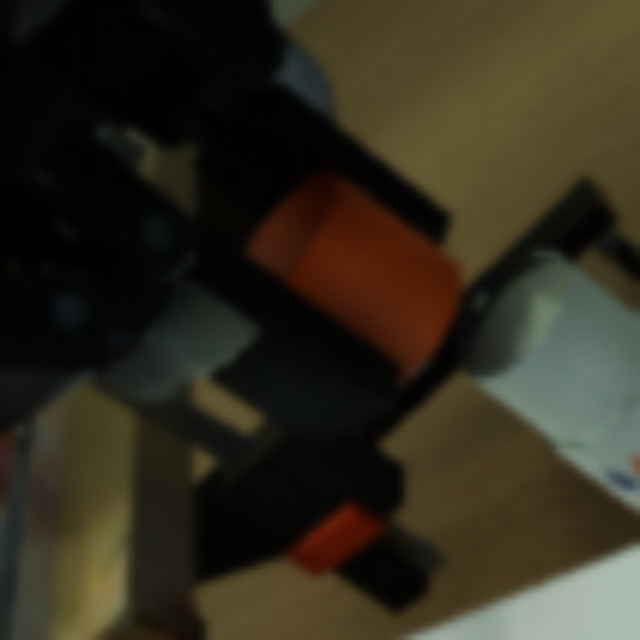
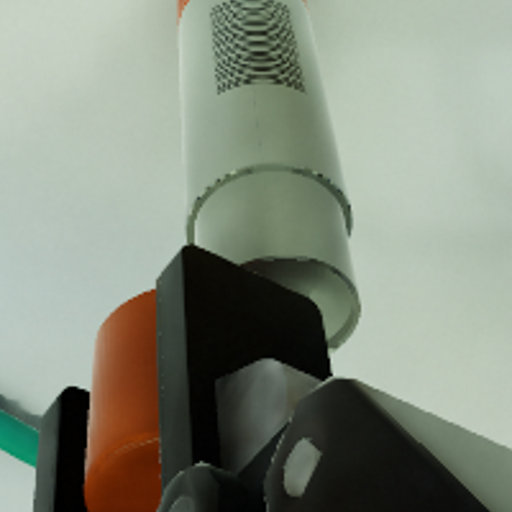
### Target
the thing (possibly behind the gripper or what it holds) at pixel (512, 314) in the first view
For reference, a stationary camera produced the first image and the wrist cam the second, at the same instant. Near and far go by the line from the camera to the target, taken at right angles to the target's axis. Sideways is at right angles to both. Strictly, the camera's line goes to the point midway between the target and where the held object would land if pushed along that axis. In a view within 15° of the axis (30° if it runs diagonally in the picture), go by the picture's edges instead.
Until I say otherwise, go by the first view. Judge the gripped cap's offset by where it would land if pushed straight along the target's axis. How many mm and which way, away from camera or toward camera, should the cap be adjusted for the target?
6 mm toward the camera.
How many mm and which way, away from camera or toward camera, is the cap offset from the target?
6 mm away from the camera.
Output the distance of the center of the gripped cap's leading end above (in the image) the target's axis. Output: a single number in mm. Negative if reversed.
-12
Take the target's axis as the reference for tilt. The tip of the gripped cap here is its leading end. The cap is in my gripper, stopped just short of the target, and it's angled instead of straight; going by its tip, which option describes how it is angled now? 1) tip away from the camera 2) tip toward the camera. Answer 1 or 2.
2
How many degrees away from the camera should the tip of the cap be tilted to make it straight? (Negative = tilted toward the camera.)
2°
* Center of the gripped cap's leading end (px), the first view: (404,330)
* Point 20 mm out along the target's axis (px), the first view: (418,243)
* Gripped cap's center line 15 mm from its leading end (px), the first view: (330,279)
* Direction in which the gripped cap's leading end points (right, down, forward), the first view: [0.73, 0.47, 0.50]
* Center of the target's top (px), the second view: (279,314)
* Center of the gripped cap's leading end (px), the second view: (191,355)
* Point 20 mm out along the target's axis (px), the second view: (292,420)
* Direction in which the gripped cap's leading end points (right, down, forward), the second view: [0.03, -0.61, 0.79]
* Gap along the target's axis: 10 mm
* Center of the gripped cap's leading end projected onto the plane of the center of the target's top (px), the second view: (189,302)
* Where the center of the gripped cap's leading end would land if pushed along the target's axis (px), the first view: (451,364)
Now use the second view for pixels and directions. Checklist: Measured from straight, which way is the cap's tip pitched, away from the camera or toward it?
The tip is pitched 2° away from the camera.
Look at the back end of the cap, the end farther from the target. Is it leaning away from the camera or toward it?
Toward it
